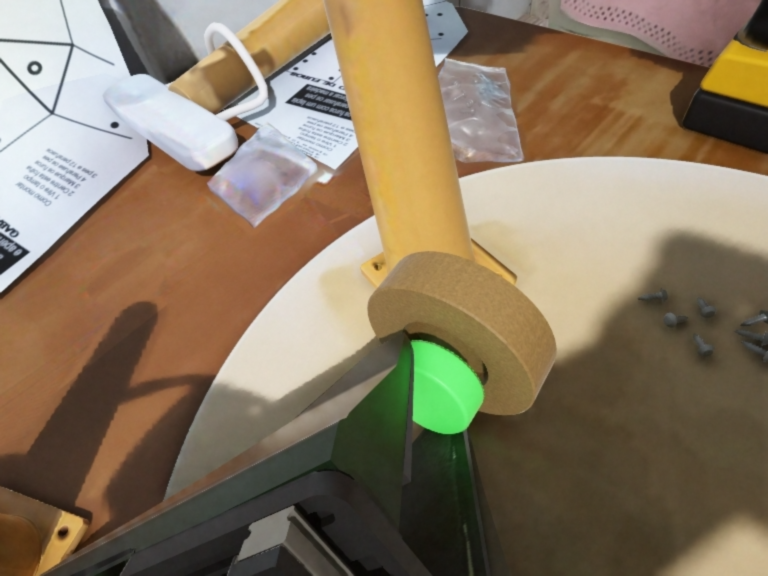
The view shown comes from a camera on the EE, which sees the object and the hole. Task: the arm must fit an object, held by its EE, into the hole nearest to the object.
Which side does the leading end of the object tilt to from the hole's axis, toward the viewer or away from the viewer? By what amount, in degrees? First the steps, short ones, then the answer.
If it were straight, the object would be seen about 67° from end-on
It's seen about 59° from end-on
Its rear end leans 67 - 59 = 8° toward the viewer, so its leading end points away from the viewer
So: 8° away

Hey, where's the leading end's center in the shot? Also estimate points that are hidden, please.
x=439, y=376

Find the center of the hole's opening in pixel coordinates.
x=443, y=355

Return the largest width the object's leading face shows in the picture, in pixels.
99

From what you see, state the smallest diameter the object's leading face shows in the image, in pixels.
50

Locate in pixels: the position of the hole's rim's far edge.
x=433, y=372

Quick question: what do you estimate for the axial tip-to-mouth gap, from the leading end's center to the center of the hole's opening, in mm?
8.2

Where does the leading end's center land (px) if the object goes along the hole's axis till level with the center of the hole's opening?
x=451, y=358

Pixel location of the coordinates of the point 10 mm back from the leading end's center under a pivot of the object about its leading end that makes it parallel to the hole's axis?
x=424, y=399
